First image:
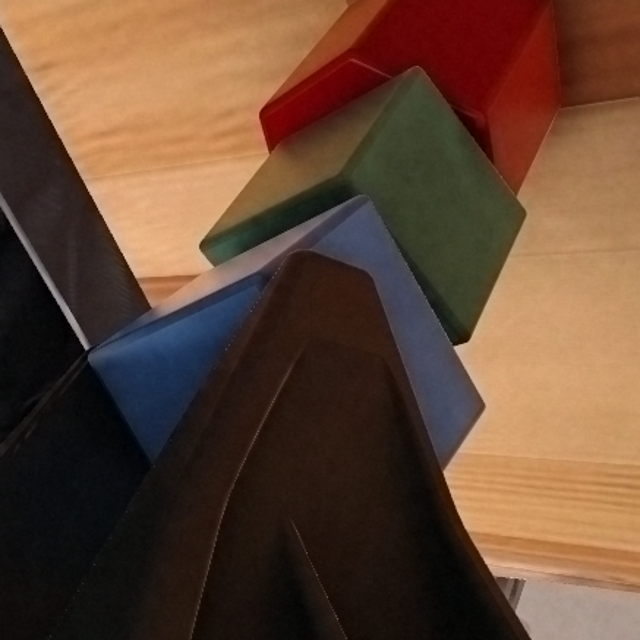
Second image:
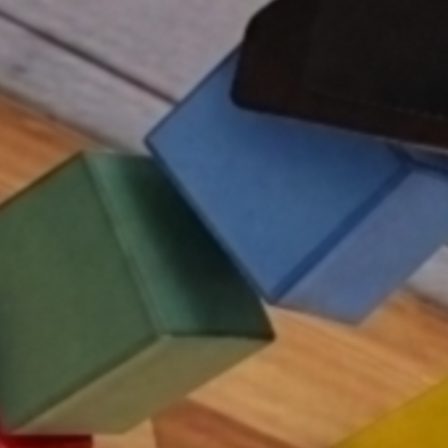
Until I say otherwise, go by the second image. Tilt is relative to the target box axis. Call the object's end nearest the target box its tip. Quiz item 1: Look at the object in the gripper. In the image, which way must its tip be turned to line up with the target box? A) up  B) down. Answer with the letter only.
A
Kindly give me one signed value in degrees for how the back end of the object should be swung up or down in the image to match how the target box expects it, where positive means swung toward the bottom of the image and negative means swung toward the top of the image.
+11°
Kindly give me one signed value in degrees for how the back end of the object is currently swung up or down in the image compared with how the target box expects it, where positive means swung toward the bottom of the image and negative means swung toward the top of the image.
-11°
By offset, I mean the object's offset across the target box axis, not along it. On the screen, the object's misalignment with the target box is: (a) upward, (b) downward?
(b) downward
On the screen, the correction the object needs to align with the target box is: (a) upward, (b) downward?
(a) upward
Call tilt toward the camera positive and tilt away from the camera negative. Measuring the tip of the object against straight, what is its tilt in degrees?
+12°
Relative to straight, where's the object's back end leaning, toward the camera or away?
It's leaning away from the camera.
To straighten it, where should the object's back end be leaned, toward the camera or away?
It should be leaned toward the camera.
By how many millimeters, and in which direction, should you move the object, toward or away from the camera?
3.1 mm toward the camera
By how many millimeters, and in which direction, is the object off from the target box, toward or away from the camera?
3.1 mm away from the camera
